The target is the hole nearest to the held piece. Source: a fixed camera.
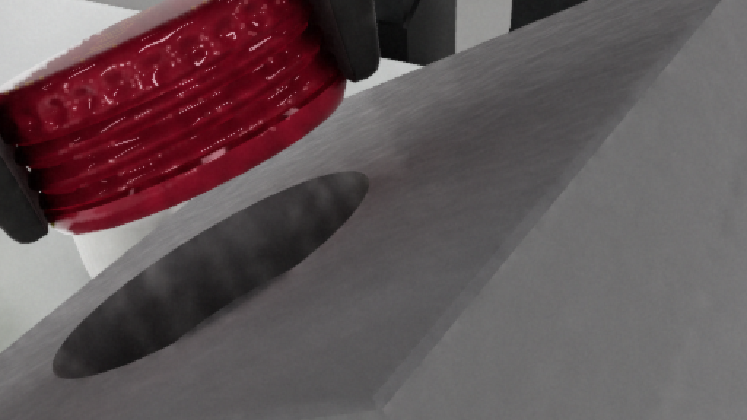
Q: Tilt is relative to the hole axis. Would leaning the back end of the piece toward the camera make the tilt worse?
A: Yes

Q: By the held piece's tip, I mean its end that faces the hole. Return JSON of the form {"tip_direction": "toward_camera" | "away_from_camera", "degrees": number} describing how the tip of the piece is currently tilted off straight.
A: {"tip_direction": "away_from_camera", "degrees": 3}

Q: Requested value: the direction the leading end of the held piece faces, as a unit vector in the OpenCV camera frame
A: [0.40, 0.85, 0.33]

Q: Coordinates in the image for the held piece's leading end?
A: (201, 159)

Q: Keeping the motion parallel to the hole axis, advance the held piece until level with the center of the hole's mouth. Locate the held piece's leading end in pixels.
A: (251, 241)

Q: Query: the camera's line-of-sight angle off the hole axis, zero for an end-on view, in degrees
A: 77°

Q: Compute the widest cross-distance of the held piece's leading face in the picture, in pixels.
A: 329 px

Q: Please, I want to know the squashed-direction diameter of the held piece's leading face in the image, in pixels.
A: 62 px

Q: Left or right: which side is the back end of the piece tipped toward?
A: Right

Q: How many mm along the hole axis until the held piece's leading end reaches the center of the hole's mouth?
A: 11 mm

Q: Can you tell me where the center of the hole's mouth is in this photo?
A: (209, 268)

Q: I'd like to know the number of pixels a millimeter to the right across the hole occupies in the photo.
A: 8.4
